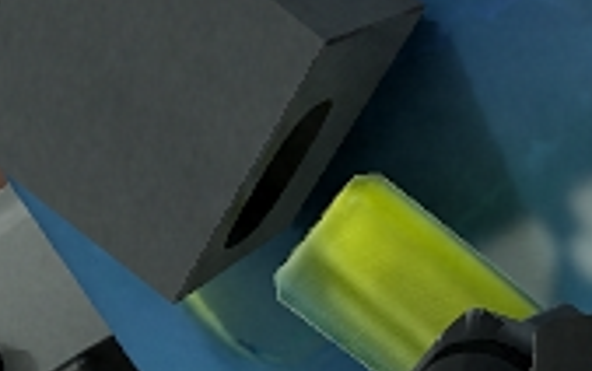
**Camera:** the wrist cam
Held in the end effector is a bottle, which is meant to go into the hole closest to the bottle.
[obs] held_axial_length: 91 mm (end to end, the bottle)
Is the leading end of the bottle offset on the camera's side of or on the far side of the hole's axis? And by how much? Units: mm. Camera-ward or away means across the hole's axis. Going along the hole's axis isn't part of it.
Hard to tell from this view: somewhere between 9 mm to the camera's side and 2 mm to the far side. I'd look again from closer, or from another side.
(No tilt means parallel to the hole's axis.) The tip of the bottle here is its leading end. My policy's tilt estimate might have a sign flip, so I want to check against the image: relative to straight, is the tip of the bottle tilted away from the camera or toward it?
The tip is tilted toward the camera.
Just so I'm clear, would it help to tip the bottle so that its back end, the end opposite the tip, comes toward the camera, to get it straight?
Yes
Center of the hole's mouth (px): (278, 175)
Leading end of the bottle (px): (313, 226)
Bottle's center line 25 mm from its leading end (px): (434, 320)
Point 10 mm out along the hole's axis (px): (326, 214)
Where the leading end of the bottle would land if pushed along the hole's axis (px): (265, 188)
